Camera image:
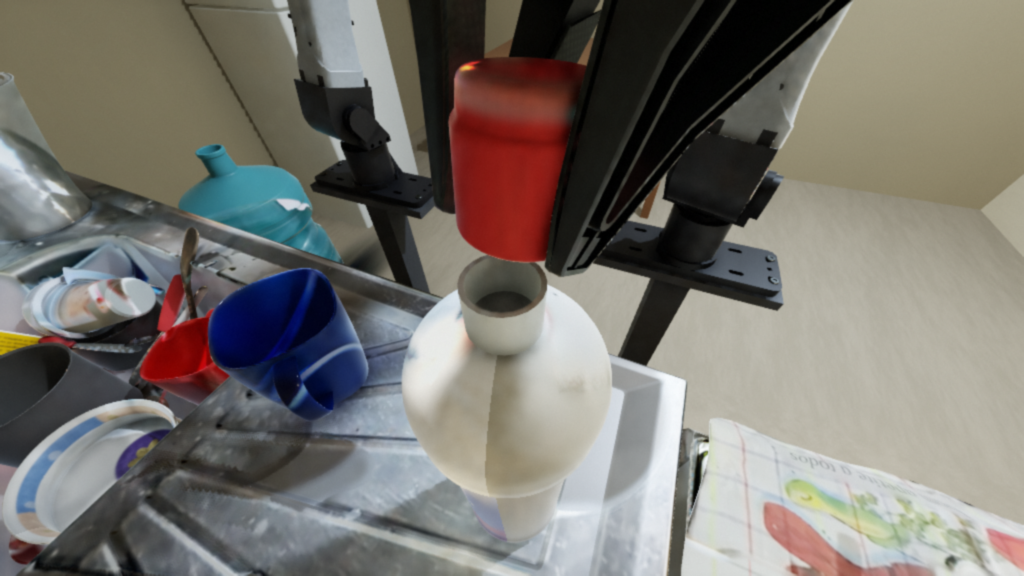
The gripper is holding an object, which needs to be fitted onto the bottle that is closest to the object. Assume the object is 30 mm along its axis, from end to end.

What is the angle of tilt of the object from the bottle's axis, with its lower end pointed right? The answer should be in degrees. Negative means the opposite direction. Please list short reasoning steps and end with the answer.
Lower end at (521, 226)
30 mm back along its center line: (534, 64)
If it were straight, that would be at (522, 67)
The difference has a component of 12.8 px right
At about 6.39 px/mm, that's 12.8 / 6.39 = 2.0 mm
Its top leans asin(2.0 / 30) = 4° that way, so its lower end points left
So: -4
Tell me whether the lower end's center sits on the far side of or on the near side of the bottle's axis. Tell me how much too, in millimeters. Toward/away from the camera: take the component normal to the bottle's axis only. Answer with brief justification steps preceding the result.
Lower end at (521, 226), bottle at (502, 282)
Gap along the axis ≈ 15.0 mm
Pushed straight on, it lands at (521, 274)
Its miss has a component of 7.5 px to the far side
Scale that way ≈ 2.85 px/mm
Offset = 7.5 / 2.85 = 2.6 mm
So: 2.6 mm to the far side
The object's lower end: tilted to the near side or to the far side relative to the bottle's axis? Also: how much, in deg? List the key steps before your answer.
If it were straight, the object would be seen about 53° from end-on
It's seen about 57° from end-on
Its top leans 57 - 53 = 4° to the far side, so its lower end points to the near side
So: 4° to the near side
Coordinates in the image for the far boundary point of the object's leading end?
(518, 195)
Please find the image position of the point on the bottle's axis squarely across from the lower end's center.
(499, 234)
